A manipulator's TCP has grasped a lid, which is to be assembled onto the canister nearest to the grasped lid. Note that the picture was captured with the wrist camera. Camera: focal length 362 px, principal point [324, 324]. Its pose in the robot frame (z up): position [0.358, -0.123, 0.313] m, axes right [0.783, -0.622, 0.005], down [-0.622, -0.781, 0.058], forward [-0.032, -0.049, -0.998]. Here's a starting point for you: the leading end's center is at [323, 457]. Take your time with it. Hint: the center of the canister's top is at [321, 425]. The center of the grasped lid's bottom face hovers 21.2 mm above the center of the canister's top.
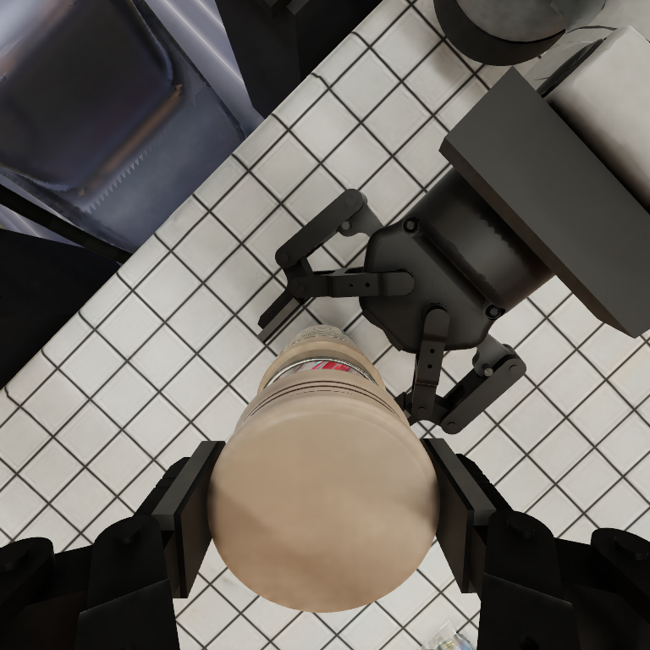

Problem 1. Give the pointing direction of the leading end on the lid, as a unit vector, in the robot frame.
[0.05, 0.08, -1.00]
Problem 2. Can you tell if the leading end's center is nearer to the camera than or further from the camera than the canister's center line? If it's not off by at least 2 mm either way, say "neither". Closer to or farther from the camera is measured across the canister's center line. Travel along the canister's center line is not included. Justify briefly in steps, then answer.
Leading end at [323, 457], canister at [321, 425]
Gap along the axis ≈ 21.2 mm
Pushed straight on, it lands at [323, 435]
Its miss has a component of 10.0 px further from the camera
Scale that way ≈ 2.39 px/mm
Offset = 10.0 / 2.39 = 4.2 mm
=> Further
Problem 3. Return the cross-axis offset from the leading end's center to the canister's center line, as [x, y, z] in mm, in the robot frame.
[2.2, 3.6, 0.0]
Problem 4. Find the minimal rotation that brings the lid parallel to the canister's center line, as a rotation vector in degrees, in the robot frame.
[-5, 3, 0]
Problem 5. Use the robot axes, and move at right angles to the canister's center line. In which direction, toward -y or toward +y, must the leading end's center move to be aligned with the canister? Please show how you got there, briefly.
Move to the right ≈ -0.5 mm, along [0.78, -0.63, 0.00]
Move further from the camera ≈ -4.2 mm, along [-0.63, -0.78, 0.00]
y: -0.5 × -0.63 + -4.2 × -0.78 = 3.6 mm
=> +y
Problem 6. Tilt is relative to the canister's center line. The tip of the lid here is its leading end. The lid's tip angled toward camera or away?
toward
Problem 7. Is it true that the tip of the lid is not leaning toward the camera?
No
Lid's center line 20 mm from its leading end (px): [323, 491]
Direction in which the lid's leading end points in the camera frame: [-0.02, -0.15, 0.99]
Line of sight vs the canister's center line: 19 deg
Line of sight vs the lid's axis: 29 deg
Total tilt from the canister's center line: 5 deg
